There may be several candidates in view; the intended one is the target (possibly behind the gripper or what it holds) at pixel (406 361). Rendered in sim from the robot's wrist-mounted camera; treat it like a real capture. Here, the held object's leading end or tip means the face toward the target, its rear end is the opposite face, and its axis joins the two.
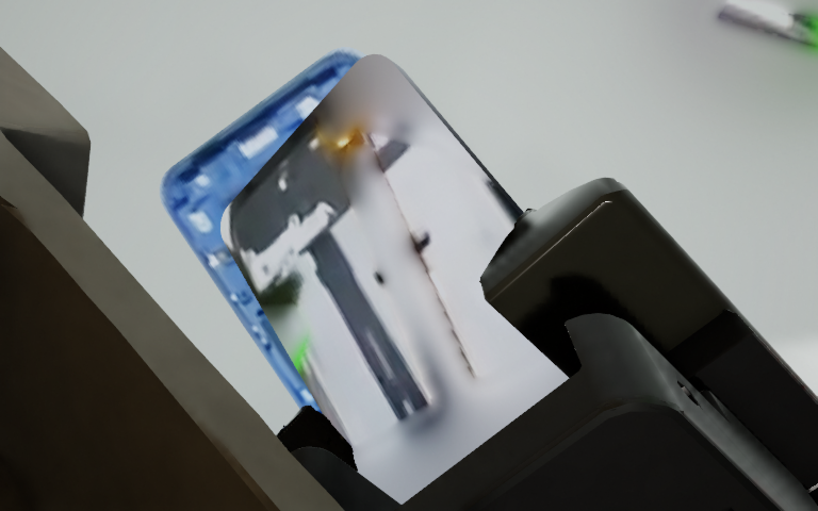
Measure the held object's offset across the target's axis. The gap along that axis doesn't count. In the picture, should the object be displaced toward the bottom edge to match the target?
Yes

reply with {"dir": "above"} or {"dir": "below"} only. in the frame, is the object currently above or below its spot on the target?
{"dir": "above"}

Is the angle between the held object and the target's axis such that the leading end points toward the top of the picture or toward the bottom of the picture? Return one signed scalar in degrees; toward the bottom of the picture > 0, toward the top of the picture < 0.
10

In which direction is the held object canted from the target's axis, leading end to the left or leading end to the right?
right

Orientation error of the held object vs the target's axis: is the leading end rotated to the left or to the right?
right

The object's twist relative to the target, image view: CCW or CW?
CCW

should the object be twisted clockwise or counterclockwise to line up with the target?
clockwise

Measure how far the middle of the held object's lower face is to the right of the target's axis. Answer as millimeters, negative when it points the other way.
15
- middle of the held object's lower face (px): [445, 352]
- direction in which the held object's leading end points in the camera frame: [0.44, 0.06, 0.89]
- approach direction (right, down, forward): [0.22, -0.12, 0.97]
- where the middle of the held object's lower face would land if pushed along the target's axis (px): [458, 330]
